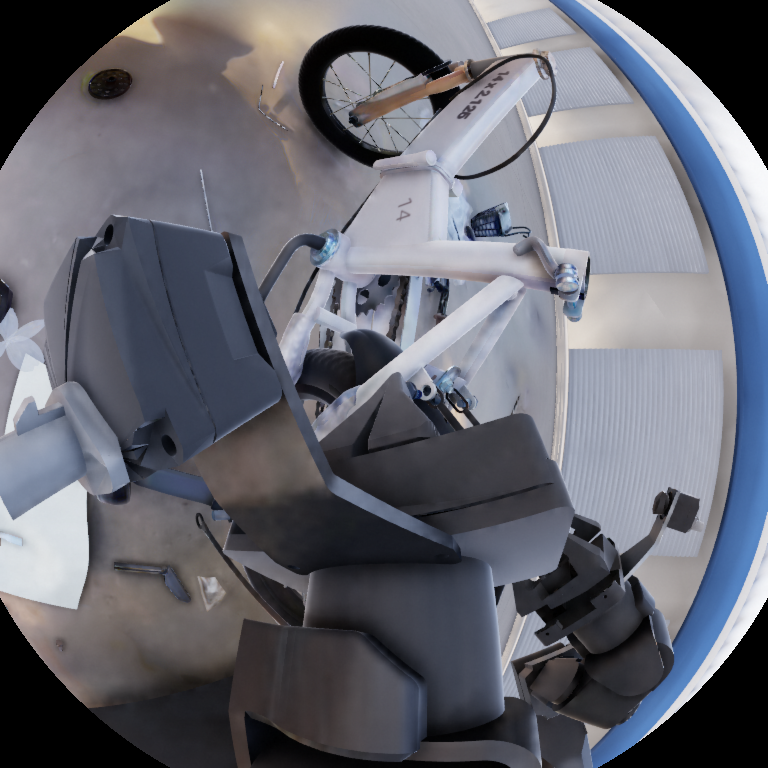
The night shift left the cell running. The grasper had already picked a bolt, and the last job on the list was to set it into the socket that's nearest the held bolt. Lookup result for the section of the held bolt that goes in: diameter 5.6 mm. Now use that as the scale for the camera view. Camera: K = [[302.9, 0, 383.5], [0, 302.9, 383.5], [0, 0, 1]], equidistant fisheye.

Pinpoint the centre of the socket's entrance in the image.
(425, 390)
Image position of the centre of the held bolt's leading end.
(417, 394)
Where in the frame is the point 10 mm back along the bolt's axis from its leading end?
(411, 392)
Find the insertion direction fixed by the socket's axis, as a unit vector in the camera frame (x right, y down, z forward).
[0.60, 0.15, 0.79]
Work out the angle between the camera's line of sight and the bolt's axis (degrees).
21 deg
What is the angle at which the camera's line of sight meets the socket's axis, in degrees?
30 deg
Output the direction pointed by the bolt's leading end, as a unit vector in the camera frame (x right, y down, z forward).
[0.45, 0.12, 0.89]
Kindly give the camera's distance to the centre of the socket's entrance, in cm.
18.6 cm
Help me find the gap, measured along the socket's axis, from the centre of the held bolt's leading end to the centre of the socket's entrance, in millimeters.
3 mm
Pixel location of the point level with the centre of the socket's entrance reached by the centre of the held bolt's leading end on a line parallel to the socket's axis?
(420, 395)
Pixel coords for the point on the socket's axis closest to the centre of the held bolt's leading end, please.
(423, 390)
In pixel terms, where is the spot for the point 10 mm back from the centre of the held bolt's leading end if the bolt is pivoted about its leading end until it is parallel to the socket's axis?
(409, 392)
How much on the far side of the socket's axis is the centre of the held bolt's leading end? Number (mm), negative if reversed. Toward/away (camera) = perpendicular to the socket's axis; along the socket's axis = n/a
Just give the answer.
3
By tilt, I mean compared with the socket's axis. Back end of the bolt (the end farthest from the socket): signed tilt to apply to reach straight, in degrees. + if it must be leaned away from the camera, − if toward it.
11°
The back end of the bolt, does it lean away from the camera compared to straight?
No
